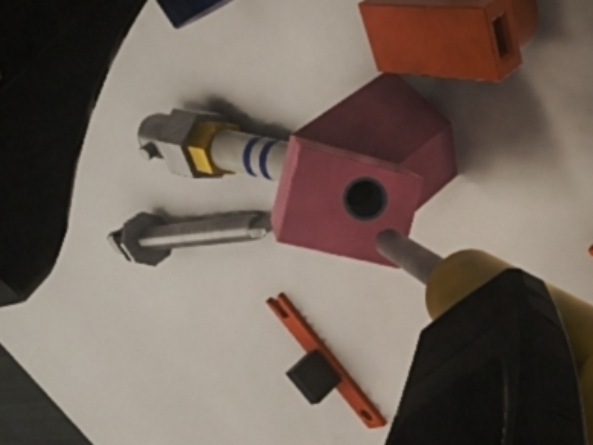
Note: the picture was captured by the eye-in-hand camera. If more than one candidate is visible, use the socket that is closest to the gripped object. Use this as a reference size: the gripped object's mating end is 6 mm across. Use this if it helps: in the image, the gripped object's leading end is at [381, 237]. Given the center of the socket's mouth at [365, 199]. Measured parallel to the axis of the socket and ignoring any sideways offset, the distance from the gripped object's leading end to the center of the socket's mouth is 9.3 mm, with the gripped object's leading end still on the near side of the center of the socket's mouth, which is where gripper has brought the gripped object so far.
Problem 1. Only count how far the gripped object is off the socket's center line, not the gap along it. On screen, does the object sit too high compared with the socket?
No
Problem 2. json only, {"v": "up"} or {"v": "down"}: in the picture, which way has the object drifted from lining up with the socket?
{"v": "down"}
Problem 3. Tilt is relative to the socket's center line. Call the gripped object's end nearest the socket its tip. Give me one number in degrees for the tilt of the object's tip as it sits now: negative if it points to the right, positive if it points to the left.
+7°
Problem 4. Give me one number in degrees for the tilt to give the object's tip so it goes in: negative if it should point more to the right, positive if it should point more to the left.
-7°
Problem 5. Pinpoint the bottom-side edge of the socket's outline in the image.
[366, 217]
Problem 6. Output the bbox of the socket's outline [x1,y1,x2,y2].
[346, 180, 383, 217]
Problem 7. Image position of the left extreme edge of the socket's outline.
[346, 200]
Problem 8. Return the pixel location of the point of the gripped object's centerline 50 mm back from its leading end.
[465, 291]
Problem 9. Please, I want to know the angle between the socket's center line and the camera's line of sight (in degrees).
12 deg
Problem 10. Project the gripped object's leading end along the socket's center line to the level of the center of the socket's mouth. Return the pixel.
[374, 230]
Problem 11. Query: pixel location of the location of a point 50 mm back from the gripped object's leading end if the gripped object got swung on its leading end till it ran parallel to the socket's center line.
[431, 293]
